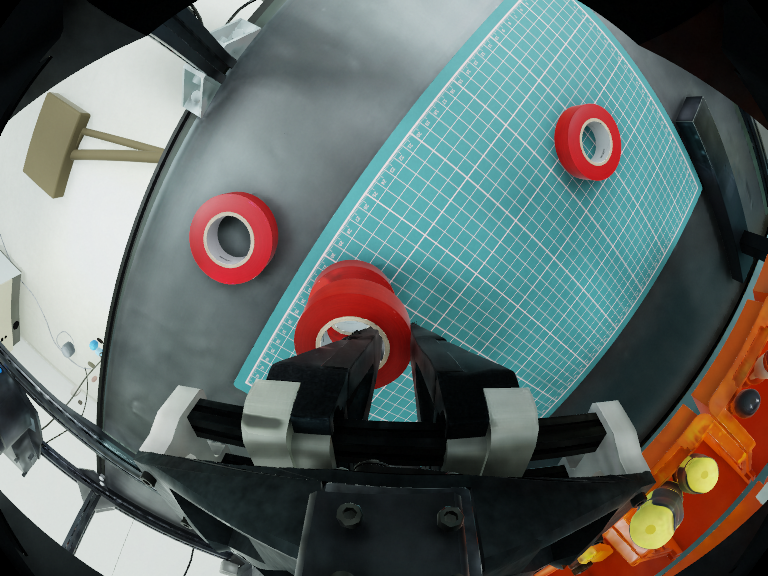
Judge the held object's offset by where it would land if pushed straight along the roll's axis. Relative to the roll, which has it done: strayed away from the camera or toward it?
toward
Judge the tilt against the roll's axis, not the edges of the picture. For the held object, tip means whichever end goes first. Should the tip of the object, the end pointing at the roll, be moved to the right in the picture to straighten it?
No
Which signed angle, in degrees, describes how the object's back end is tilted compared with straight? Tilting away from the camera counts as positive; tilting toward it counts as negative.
+4°
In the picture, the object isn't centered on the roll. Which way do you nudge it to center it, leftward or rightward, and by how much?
Leftward, 1.7 mm
